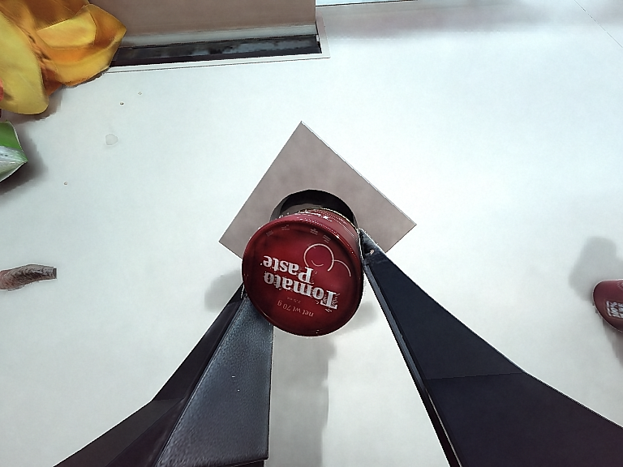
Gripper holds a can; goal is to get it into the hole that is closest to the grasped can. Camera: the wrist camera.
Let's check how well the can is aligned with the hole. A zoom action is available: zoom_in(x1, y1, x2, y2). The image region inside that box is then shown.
zoom_in(220, 130, 430, 340)
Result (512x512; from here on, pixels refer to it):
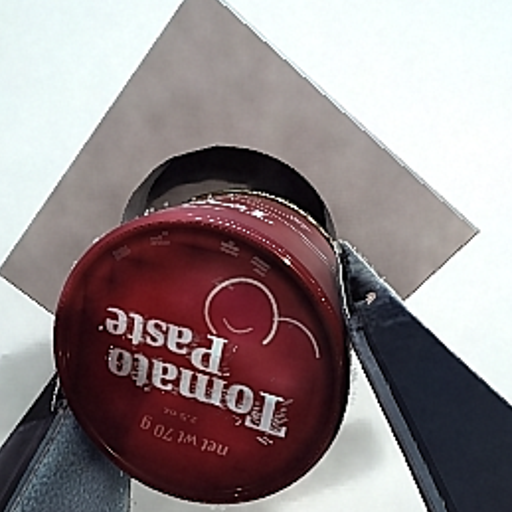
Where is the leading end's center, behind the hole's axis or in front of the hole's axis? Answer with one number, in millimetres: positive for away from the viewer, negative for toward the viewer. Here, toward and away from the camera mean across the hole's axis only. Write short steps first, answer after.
Leading end at (239, 300), hole at (227, 258)
Gap along the axis ≈ 7.3 mm
Pushed straight in, it lands at (240, 289)
Its miss has a component of 27.5 px away from the viewer
Scale that way ≈ 3.63 px/mm
Offset = 27.5 / 3.63 = 7.6 mm
Final answer: 7.6
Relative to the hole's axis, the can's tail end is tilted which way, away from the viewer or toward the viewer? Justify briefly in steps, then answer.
Leading end at (239, 300)
30 mm back along its center line: (201, 349)
If it were straight, that would be at (229, 366)
The difference has a component of 9.2 px toward the viewer
At about 4.84 px/mm, that's 9.2 / 4.84 = 1.9 mm
Its tail end leans asin(1.9 / 30) = 4° that way, so its leading end points away from the viewer
Final answer: toward
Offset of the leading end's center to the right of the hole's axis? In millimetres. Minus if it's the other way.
5.0
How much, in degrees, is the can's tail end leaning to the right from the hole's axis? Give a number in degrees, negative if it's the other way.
-10
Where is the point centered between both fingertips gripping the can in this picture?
(216, 306)
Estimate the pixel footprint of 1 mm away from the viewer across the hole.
3.7
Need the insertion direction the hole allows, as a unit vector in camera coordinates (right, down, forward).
[0.09, -0.30, 0.95]
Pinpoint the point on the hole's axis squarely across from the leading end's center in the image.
(224, 267)
